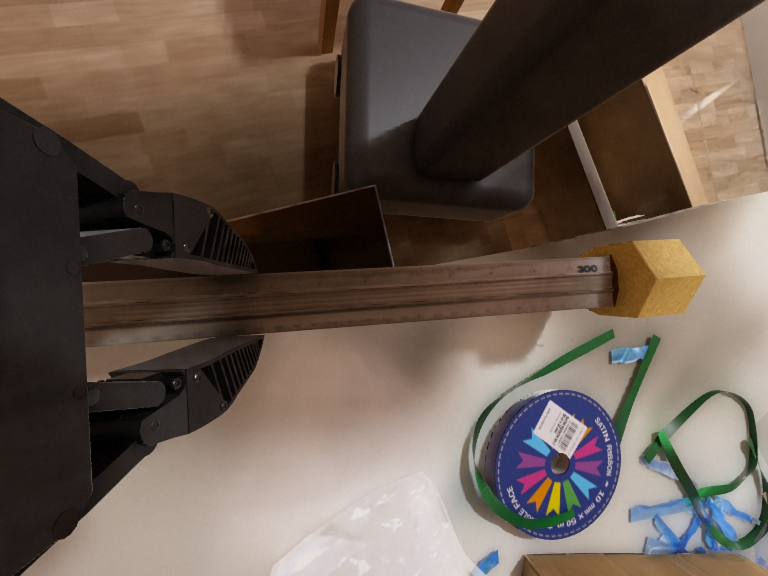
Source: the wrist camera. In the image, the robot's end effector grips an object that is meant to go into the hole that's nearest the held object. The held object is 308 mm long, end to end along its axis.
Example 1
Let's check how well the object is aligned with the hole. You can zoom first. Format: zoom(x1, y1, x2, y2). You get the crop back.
zoom(430, 200, 650, 420)
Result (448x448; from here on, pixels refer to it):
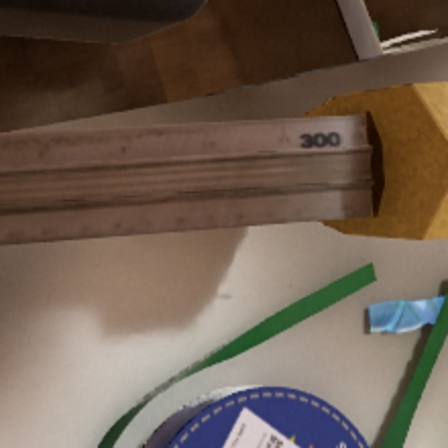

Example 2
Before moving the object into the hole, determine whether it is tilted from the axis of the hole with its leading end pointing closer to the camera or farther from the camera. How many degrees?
closer, 4°

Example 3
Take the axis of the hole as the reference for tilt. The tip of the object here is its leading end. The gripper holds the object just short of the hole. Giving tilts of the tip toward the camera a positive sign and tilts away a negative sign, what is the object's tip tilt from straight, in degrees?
+4°

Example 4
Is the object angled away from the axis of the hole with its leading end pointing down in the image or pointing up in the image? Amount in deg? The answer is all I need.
down, 1°

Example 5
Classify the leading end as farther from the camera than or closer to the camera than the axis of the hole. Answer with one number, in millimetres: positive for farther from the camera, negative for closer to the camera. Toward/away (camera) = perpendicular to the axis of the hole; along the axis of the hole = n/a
0

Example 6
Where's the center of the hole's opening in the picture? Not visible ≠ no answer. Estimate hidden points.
[376, 163]

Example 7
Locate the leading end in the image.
[369, 165]

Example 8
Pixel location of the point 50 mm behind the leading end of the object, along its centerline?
[222, 175]

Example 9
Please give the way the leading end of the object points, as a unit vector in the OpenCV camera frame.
[0.98, -0.06, 0.17]

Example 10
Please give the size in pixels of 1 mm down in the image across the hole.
3.2

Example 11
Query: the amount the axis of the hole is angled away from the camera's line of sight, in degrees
43°

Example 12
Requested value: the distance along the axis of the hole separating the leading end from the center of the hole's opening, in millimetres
3 mm

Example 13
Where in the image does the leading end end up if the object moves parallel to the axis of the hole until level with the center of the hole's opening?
[377, 165]

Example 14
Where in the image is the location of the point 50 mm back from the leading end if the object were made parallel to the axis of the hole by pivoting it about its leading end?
[229, 176]

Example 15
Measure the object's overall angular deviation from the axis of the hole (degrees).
4°
